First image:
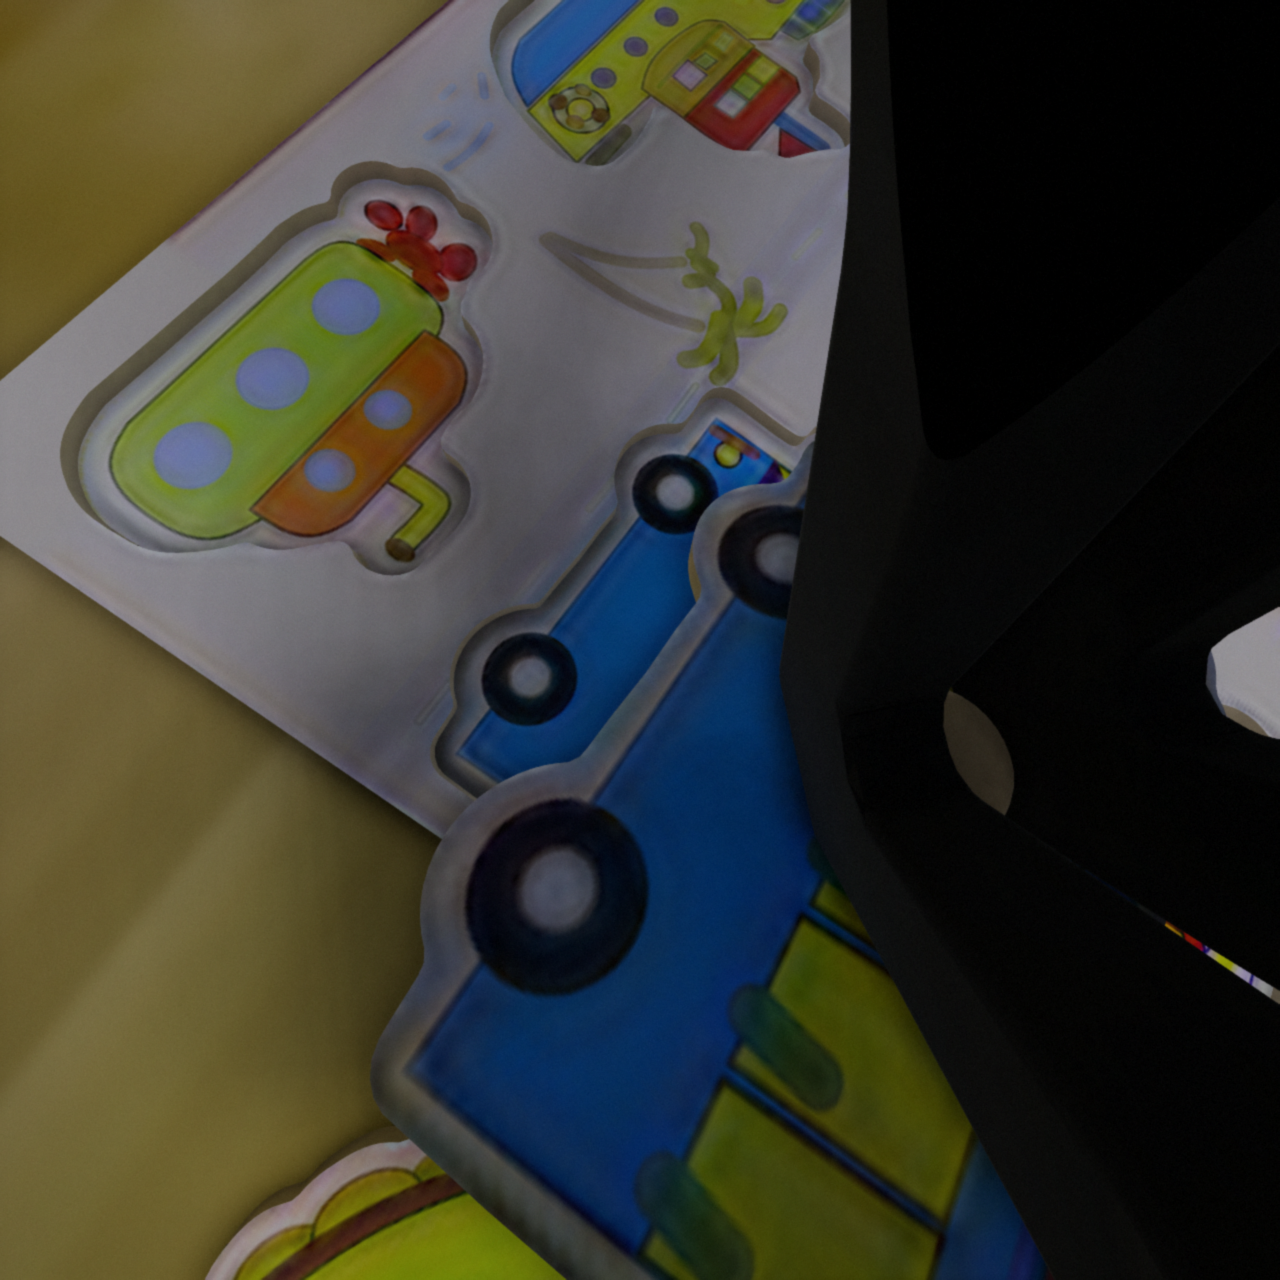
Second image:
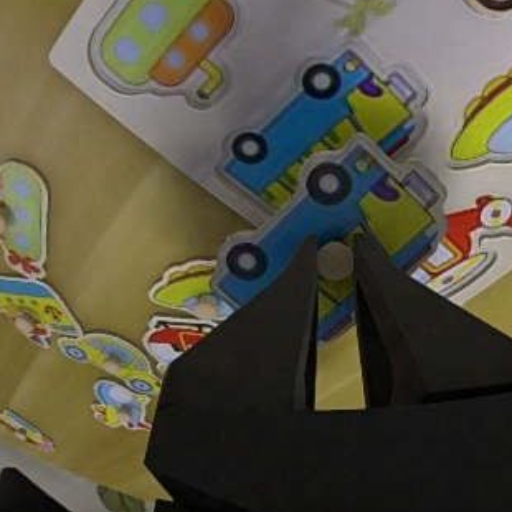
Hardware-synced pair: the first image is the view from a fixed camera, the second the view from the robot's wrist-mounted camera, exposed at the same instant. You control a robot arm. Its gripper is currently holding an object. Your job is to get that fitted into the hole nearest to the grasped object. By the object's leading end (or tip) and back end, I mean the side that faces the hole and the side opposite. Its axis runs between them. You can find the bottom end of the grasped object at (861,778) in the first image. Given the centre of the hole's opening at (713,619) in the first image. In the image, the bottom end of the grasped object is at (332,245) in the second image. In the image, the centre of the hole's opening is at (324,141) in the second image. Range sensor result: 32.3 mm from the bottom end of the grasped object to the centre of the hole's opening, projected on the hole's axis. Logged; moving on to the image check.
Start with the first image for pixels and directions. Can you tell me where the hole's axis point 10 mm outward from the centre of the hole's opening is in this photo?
(732,603)
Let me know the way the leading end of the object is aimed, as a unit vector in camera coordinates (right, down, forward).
[-0.06, 0.44, 0.90]
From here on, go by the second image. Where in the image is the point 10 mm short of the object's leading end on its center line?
(333,258)
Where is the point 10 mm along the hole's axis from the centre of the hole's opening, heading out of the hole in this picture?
(326,153)
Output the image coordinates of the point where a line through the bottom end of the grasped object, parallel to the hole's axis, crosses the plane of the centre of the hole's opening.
(327,192)
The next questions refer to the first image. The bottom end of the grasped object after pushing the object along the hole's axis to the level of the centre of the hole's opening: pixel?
(750,767)
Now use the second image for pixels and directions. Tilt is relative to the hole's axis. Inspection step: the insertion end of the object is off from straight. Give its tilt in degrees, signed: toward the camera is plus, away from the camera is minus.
-16°
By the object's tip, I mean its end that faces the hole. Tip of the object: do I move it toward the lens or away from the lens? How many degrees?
Toward the lens, 16°
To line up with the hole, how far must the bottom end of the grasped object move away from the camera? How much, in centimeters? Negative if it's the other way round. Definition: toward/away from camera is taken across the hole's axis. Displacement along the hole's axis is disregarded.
-2.2
